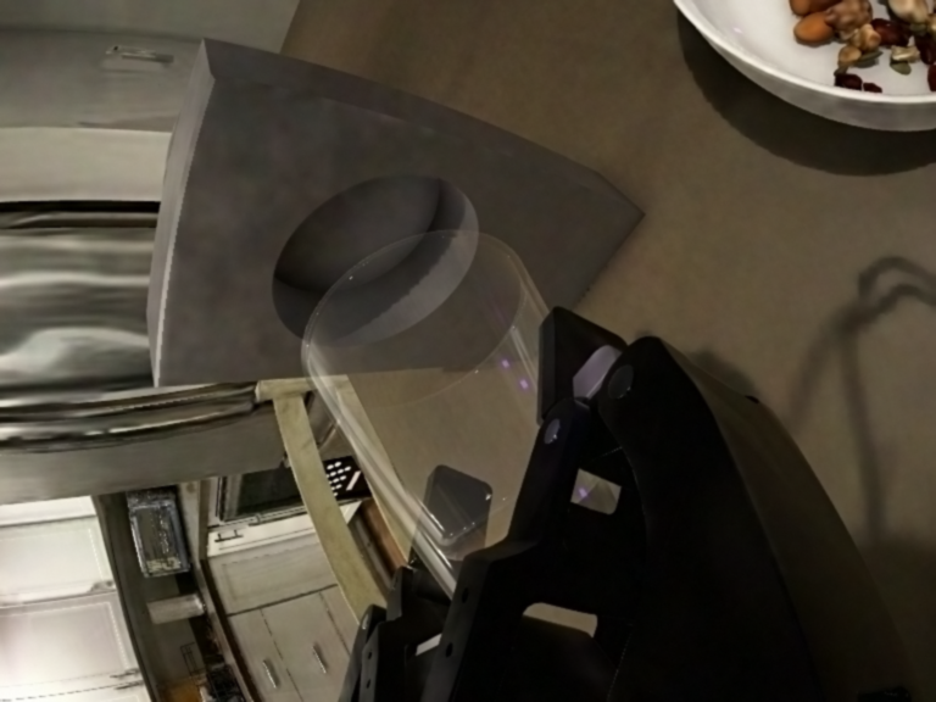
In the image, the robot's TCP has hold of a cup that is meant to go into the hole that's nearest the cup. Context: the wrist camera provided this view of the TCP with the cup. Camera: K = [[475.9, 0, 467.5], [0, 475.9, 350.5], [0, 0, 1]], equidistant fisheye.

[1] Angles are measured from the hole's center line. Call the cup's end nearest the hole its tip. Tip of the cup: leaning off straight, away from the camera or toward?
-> Away
